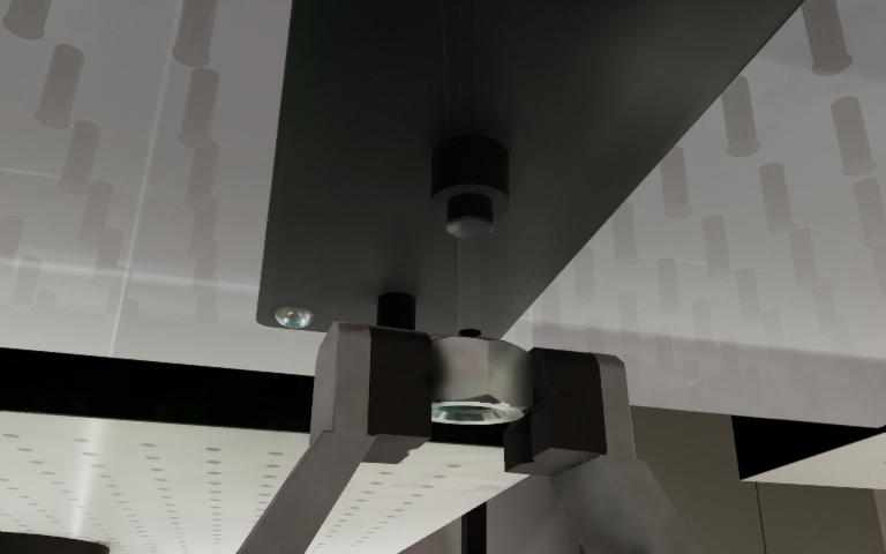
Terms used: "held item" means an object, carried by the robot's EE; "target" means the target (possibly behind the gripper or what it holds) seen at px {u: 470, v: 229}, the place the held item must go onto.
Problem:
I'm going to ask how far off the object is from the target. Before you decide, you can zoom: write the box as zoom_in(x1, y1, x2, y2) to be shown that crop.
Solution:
zoom_in(290, 150, 640, 500)
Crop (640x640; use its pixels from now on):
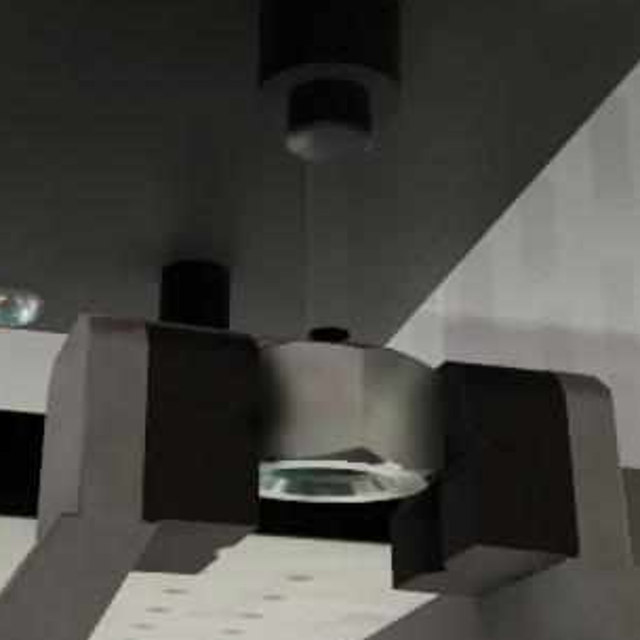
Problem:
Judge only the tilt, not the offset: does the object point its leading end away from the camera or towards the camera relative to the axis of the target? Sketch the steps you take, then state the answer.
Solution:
Leading end at [325, 370]
10 mm back along its center line: [323, 480]
If it were straight, that would be at [324, 478]
The difference has a component of 2.2 px away from the camera
At about 3.1 px/mm, that's 2.2 / 3.1 = 0.7 mm
Its rear end leans asin(0.7 / 10) = 4° that way, so its leading end points towards the camera
Answer: towards
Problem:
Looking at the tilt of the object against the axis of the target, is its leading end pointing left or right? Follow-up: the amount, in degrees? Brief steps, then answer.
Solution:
Leading end at [325, 370]
10 mm back along its center line: [323, 480]
If it were straight, that would be at [324, 478]
The difference has a component of 1.7 px left
At about 11.39 px/mm, that's 1.7 / 11.39 = 0.1 mm
Its rear end leans asin(0.1 / 10) = 1° that way, so its leading end points right
Answer: 1° right
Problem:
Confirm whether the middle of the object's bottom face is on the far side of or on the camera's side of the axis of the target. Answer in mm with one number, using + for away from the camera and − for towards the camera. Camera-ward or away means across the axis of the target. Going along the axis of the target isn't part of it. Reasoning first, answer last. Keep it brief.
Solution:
Leading end at [325, 370], target at [329, 145]
Gap along the axis ≈ 23.4 mm
Pushed straight on, it lands at [326, 140]
Its miss has a component of 4.2 px towards the camera
Scale that way ≈ 4.89 px/mm
Offset = 4.2 / 4.89 = 0.9 mm
Answer: -0.9
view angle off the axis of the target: 62°
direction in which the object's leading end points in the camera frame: [0.03, -0.93, 0.35]
